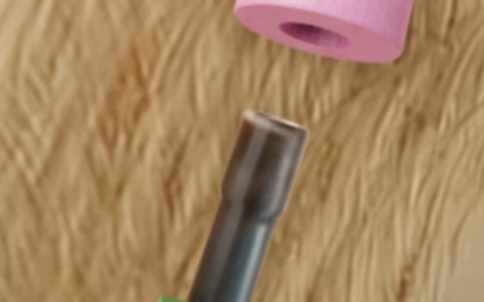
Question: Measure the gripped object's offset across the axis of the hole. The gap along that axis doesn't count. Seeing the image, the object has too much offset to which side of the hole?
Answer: The left
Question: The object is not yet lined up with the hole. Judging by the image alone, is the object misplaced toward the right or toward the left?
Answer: Toward the left
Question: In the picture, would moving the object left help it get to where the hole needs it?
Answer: No
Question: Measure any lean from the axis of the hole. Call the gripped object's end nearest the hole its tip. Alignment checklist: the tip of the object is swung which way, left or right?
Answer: right
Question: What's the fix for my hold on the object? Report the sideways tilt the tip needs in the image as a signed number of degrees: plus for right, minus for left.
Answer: -3°
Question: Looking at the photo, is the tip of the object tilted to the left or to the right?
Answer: To the right.
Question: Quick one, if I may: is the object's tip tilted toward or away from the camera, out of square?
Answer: Toward
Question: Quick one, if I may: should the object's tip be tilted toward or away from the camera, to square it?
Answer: Away
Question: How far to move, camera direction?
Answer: 8.1 mm toward the camera.
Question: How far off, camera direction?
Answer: 8.1 mm too far from the camera.
